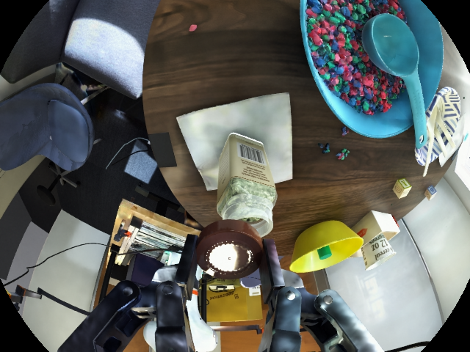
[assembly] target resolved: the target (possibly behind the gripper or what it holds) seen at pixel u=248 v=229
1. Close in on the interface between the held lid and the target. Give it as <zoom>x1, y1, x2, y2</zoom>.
<zoom>140, 180, 280, 320</zoom>
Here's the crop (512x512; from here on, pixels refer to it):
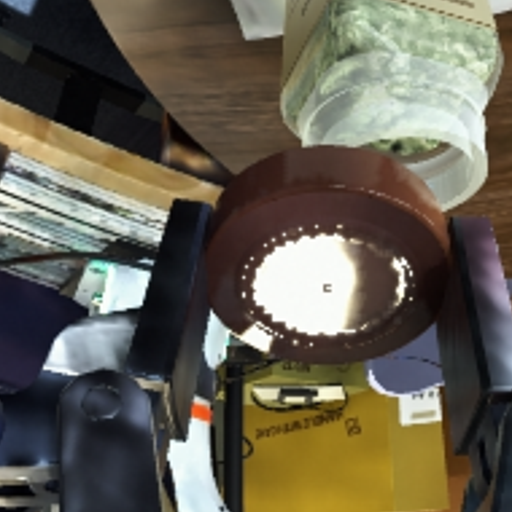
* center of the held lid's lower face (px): (327, 244)
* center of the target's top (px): (398, 180)
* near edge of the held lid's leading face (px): (315, 144)
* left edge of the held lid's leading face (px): (209, 248)
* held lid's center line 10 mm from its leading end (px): (328, 279)
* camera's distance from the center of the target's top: 13.5 cm
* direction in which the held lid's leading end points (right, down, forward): [-0.04, -0.30, 0.95]
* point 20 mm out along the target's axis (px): (407, 268)
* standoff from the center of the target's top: 16 mm
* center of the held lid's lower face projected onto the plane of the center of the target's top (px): (325, 174)

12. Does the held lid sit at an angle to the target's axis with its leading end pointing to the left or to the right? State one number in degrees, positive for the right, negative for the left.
-1.5

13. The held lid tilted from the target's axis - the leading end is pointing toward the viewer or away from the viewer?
away

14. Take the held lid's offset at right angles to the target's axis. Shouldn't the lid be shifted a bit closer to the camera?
No

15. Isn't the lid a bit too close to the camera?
Yes
